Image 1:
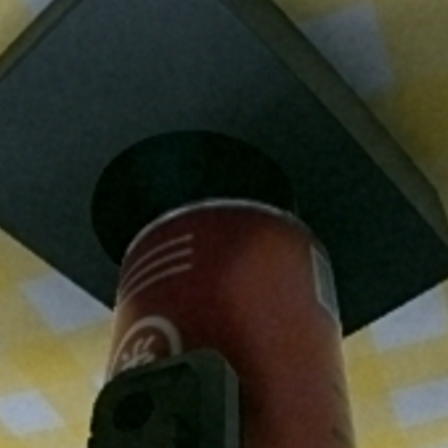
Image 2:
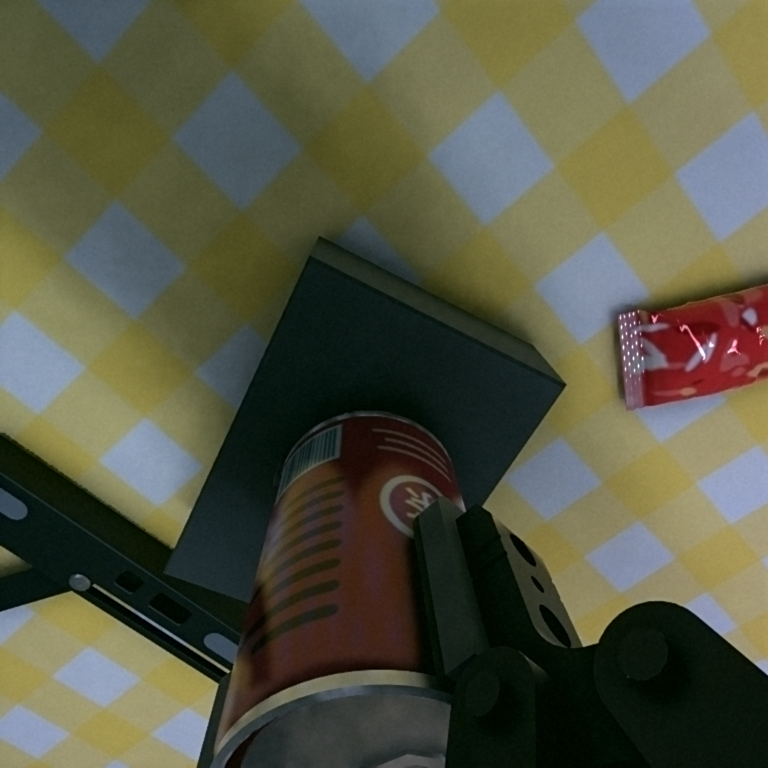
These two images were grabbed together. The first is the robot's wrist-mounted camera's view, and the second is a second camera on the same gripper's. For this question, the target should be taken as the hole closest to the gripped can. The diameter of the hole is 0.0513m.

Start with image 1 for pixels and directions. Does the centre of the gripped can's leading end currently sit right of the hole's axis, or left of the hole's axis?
Right
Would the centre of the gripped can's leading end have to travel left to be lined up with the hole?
Yes
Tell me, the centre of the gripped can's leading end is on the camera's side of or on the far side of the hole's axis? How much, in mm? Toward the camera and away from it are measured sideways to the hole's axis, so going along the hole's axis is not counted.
Far side, 8 mm
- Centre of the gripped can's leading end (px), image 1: (226, 278)
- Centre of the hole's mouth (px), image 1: (194, 219)
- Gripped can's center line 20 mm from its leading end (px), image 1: (226, 341)
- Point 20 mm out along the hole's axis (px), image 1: (190, 275)
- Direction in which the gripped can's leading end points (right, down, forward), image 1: [0.03, -0.64, 0.77]
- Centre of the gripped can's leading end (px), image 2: (368, 486)
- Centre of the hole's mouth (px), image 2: (353, 492)
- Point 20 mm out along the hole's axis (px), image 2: (352, 532)
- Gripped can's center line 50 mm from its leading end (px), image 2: (371, 620)
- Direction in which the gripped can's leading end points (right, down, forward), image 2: [-0.04, -0.39, 0.92]
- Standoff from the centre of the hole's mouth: 12 mm
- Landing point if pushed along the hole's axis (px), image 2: (368, 463)
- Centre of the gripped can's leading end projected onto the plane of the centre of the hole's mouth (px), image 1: (226, 244)
